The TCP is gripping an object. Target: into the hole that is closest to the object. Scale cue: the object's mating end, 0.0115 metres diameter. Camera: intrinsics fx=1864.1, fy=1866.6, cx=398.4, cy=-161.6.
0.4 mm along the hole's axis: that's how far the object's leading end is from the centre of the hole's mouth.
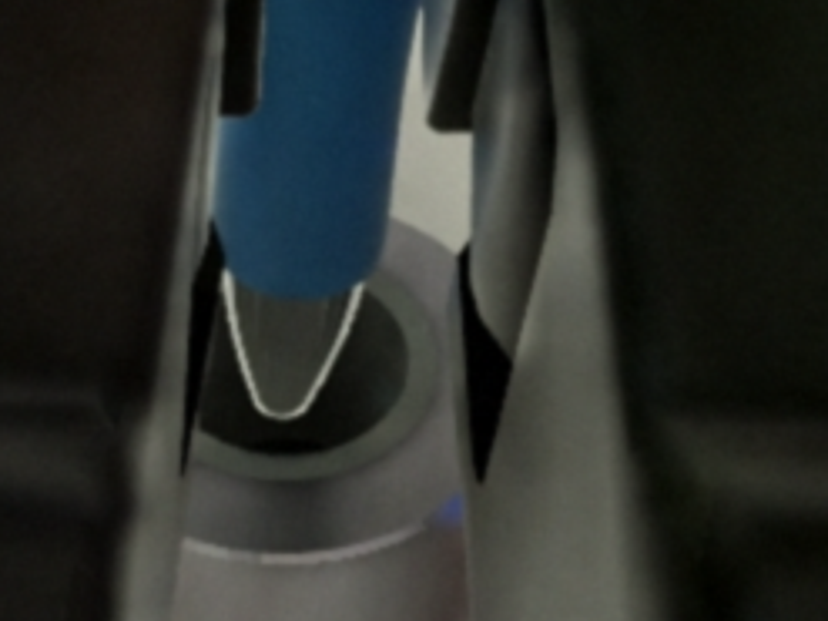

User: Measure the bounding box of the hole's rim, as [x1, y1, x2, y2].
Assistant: [162, 268, 408, 455]
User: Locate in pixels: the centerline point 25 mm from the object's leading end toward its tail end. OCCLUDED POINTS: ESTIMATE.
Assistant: (310, 124)
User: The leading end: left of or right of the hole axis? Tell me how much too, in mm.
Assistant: 0 mm
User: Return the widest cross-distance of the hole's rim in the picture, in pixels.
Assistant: 246 px
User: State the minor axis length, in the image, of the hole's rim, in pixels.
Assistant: 187 px
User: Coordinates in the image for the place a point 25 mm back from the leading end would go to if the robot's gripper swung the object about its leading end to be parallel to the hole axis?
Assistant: (288, 115)
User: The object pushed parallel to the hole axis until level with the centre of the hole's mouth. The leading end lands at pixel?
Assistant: (281, 400)
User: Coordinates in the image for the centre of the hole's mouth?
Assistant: (286, 356)
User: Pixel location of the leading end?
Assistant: (281, 396)
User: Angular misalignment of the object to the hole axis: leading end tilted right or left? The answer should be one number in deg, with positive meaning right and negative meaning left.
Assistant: -3
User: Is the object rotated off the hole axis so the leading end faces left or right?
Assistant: left
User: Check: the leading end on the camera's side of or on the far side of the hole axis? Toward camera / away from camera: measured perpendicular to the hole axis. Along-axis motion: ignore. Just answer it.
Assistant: camera's side
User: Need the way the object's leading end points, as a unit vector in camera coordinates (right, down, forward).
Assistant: [-0.11, 0.83, 0.55]
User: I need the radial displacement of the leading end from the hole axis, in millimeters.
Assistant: 4 mm
